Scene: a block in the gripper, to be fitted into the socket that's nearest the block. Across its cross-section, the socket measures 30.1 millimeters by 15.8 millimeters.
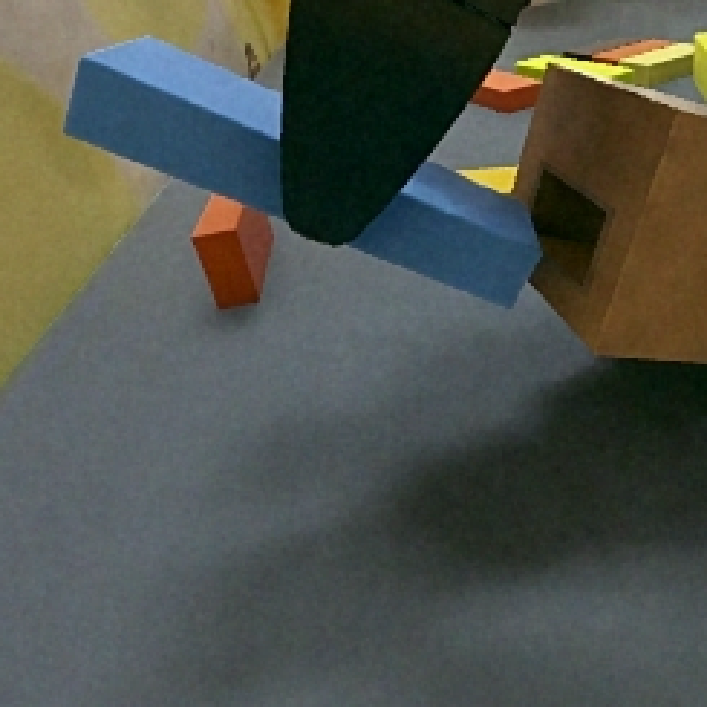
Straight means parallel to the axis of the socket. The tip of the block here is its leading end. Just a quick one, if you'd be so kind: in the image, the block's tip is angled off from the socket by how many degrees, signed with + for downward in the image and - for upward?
+14°
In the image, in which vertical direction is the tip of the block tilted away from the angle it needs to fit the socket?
Down
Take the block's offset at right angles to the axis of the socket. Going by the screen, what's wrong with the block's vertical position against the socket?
It's low
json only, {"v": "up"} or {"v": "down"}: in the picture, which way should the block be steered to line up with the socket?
{"v": "up"}
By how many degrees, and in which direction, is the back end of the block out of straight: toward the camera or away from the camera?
10°, away from the camera
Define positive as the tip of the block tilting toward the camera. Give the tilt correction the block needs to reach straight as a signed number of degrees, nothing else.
-10
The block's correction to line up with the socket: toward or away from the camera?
Toward
